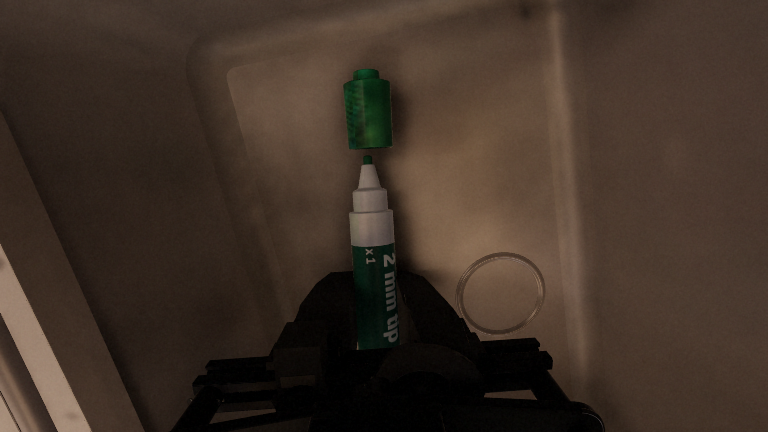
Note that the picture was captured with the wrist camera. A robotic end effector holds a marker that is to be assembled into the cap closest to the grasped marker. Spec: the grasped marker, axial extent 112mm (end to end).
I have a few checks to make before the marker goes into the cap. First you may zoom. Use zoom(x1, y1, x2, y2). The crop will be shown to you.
zoom(310, 120, 410, 220)
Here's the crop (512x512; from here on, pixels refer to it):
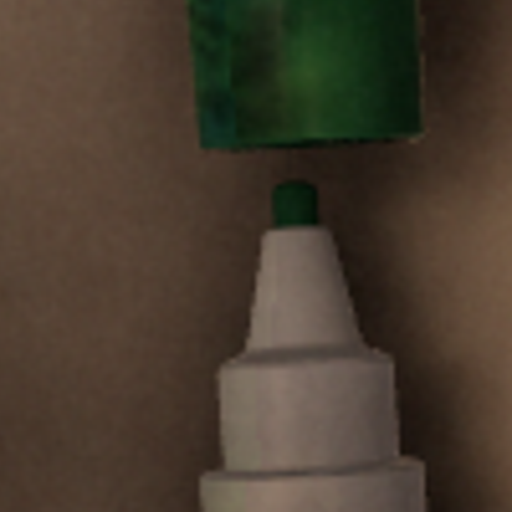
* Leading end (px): (294, 182)
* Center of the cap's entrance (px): (313, 145)
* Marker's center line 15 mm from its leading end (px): (306, 378)
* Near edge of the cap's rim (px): (313, 142)
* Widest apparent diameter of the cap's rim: 188 px
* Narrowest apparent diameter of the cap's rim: 5 px
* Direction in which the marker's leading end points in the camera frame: [-0.06, -1.00, -0.08]
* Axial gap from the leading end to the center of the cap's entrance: 2.6 mm
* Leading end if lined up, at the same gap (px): (315, 181)
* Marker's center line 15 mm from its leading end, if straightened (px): (308, 377)
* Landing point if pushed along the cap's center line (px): (291, 147)
